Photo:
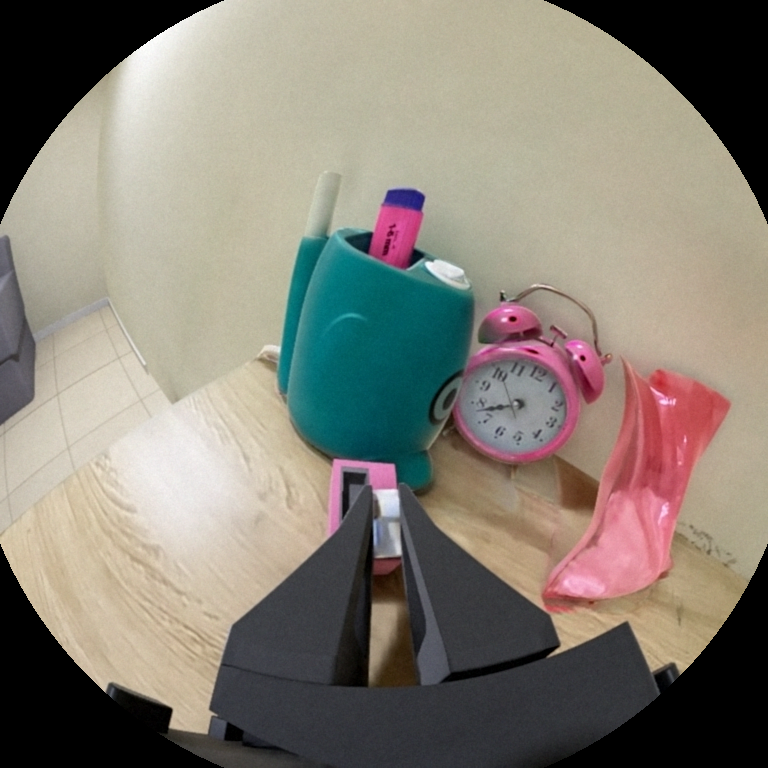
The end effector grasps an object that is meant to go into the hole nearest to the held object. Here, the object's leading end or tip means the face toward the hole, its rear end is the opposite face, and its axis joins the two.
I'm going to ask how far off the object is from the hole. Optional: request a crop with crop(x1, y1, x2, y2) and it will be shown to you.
crop(280, 420, 470, 610)
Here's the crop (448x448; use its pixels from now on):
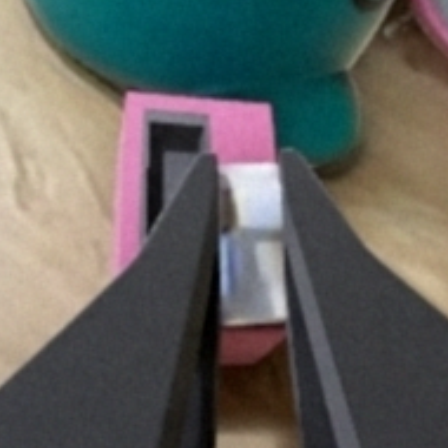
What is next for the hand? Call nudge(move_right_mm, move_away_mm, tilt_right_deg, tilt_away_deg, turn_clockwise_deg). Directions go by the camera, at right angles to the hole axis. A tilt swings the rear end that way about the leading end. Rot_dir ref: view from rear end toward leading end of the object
nudge(-16.1, 11.2, 1, 12, 2)
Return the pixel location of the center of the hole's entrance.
[176, 183]
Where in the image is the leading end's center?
[246, 249]
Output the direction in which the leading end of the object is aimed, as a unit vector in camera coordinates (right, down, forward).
[-0.14, 0.63, 0.76]
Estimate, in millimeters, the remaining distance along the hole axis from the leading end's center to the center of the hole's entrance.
8.9 mm
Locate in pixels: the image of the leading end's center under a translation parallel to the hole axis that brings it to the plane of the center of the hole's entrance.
[235, 266]
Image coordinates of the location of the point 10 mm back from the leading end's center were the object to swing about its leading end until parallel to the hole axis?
[261, 226]
